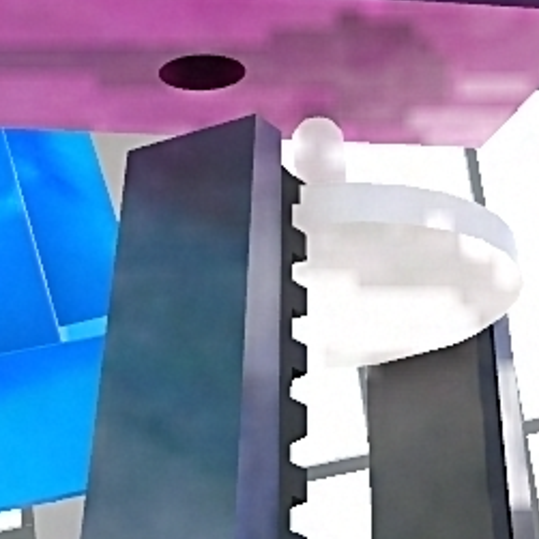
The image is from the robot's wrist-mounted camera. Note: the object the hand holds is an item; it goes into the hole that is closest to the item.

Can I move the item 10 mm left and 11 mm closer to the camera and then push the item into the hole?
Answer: Not yet. Swing the item's back end 6° farther from the camera, pivoting on its leading end. Then make that move, and slide it straight in.
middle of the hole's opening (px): x=202, y=73
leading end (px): x=316, y=125
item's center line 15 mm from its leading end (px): x=330, y=288
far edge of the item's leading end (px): x=316, y=136
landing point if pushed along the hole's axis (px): x=316, y=115
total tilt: 6°
